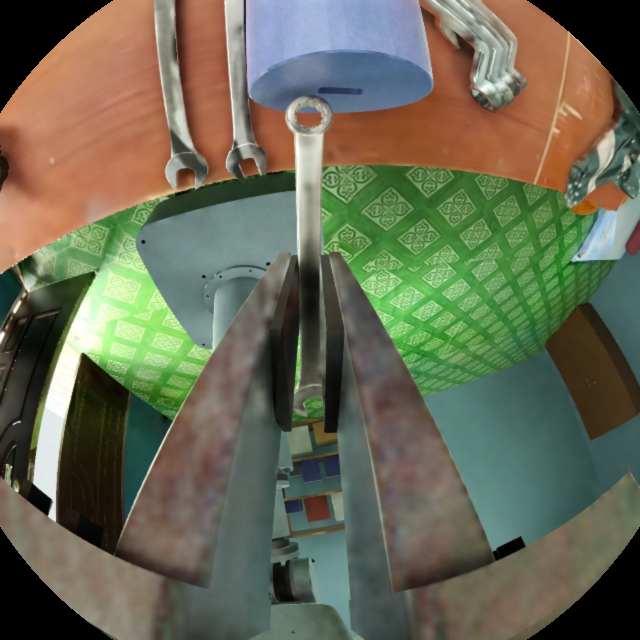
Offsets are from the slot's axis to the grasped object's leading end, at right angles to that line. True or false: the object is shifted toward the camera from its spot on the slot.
True
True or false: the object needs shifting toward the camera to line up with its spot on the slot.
False
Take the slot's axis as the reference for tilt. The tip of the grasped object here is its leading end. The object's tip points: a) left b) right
b
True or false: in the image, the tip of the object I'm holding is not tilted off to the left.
True
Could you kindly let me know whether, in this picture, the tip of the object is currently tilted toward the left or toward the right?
The tip is tilted toward the right.
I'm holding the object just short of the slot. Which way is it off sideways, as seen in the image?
Left.
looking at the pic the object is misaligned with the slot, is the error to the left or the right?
to the left
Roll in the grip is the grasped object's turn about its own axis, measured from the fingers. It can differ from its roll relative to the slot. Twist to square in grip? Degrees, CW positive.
-7.4°
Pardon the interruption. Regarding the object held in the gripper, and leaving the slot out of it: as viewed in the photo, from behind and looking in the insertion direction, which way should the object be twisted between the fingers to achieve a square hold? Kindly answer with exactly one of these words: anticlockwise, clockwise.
anticlockwise
